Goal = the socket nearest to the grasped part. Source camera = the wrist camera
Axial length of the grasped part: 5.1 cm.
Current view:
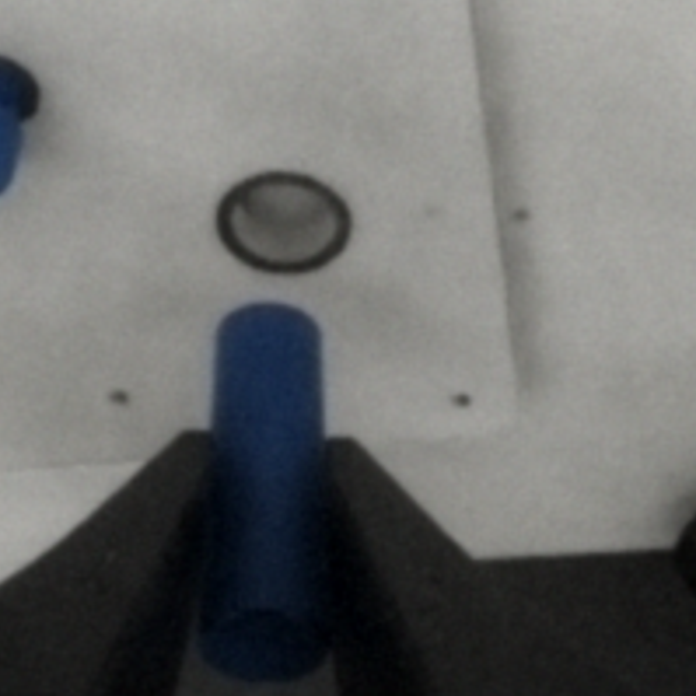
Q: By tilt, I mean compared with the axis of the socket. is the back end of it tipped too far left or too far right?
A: right
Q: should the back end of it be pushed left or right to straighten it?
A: left
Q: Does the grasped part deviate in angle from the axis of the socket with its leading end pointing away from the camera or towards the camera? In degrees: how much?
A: 1° towards
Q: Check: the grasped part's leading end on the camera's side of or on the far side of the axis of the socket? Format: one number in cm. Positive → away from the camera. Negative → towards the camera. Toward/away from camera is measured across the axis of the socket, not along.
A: +0.3
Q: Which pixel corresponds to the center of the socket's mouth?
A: (283, 224)
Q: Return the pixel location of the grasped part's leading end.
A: (268, 337)
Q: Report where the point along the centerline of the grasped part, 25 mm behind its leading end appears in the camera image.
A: (265, 474)
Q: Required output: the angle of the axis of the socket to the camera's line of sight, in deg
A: 41
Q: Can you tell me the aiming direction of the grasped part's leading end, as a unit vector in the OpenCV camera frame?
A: [0.02, -0.63, 0.78]
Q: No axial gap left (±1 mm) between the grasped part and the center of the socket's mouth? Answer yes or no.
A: No
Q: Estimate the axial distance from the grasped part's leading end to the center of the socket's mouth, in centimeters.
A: 2.2
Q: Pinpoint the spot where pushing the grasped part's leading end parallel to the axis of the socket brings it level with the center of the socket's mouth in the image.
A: (278, 239)
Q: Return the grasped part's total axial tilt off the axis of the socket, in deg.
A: 3
